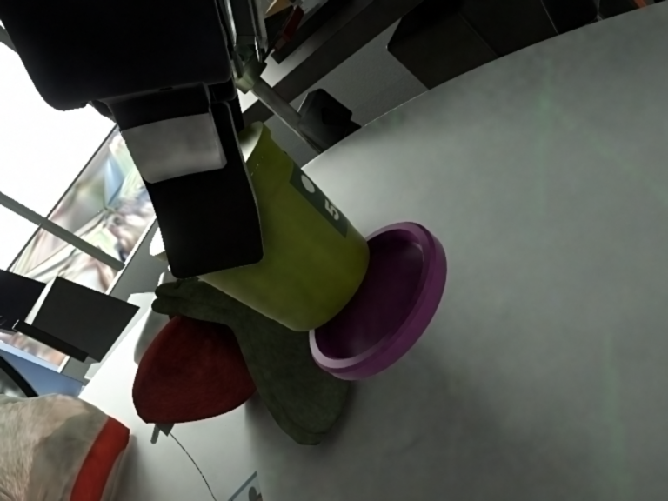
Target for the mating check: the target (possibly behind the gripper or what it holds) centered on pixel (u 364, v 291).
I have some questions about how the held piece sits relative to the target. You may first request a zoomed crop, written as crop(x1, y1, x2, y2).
crop(200, 190, 440, 430)
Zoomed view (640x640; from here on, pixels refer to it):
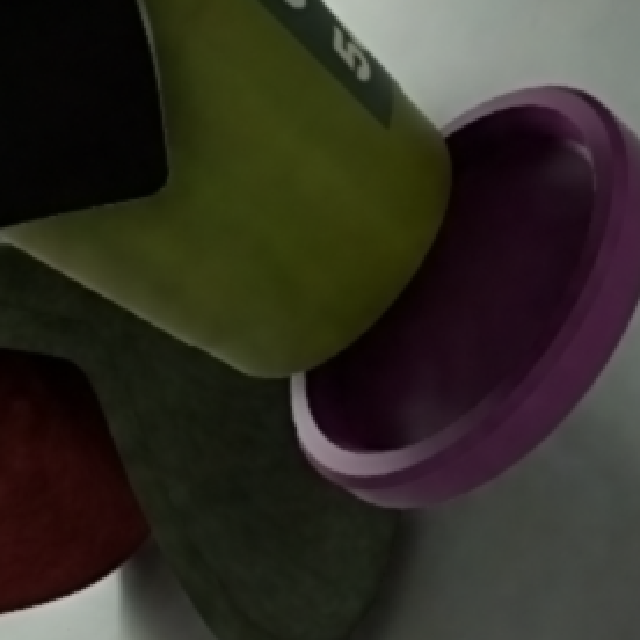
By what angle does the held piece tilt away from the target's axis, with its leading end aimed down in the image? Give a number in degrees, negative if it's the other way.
3
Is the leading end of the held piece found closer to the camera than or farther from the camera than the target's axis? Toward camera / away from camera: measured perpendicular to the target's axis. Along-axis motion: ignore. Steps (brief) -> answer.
Leading end at [339, 248], target at [439, 270]
Gap along the axis ≈ 2.4 mm
Pushed straight in, it lands at [353, 258]
Its miss has a component of 76.5 px farther from the camera
Scale that way ≈ 4.27 px/mm
Offset = 76.5 / 4.27 = 17.9 mm
Answer: Farther
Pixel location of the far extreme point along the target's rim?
[365, 220]
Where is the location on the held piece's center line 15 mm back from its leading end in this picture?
[249, 176]
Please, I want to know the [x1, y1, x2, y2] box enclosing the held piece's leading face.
[232, 125, 456, 383]
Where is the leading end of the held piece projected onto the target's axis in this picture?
[424, 259]
